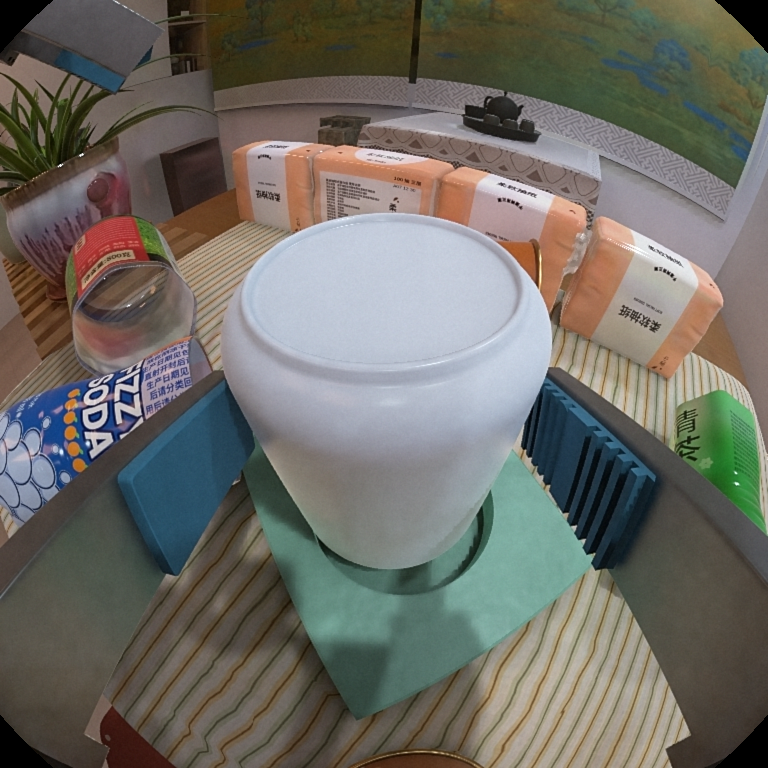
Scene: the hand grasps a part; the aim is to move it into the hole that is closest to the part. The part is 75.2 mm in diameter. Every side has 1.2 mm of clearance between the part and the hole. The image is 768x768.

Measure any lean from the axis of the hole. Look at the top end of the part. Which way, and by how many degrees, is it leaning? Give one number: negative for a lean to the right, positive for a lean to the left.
+4.7°
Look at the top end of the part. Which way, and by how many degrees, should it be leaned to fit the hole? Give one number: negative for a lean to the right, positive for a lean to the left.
-4.7°
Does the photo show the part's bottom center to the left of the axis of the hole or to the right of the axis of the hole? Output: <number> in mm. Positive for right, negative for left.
-7.5
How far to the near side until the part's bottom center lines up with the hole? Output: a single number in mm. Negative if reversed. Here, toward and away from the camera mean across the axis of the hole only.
6.8
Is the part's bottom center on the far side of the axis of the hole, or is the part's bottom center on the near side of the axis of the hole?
far side
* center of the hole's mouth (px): (403, 502)
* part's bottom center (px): (390, 480)
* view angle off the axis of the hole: 21.4 degrees
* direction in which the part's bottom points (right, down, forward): [0.03, 0.65, 0.76]
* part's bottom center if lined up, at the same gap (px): (404, 498)
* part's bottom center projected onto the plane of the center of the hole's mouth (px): (389, 483)
